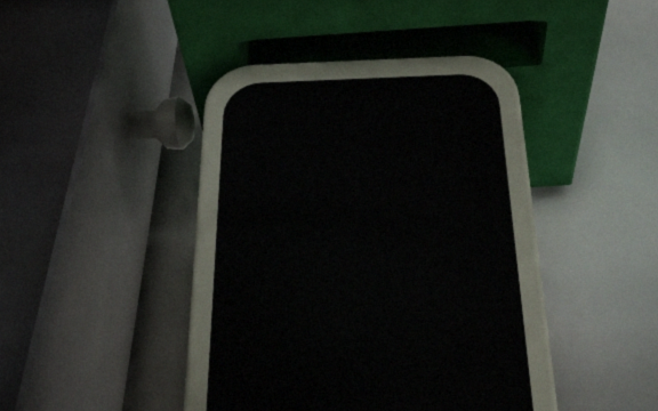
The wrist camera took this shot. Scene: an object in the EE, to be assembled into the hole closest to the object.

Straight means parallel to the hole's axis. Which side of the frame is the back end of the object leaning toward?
Left

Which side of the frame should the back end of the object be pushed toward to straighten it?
Right

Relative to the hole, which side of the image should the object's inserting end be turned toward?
Left

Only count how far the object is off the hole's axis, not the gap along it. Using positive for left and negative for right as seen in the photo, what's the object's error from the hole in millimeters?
+8 mm

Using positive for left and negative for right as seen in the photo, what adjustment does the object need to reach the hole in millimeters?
-8 mm

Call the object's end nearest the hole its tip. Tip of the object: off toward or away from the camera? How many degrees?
Toward, 14.7°

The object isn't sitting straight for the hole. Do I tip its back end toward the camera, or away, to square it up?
Toward

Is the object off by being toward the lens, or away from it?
Away from the lens, 1 mm.
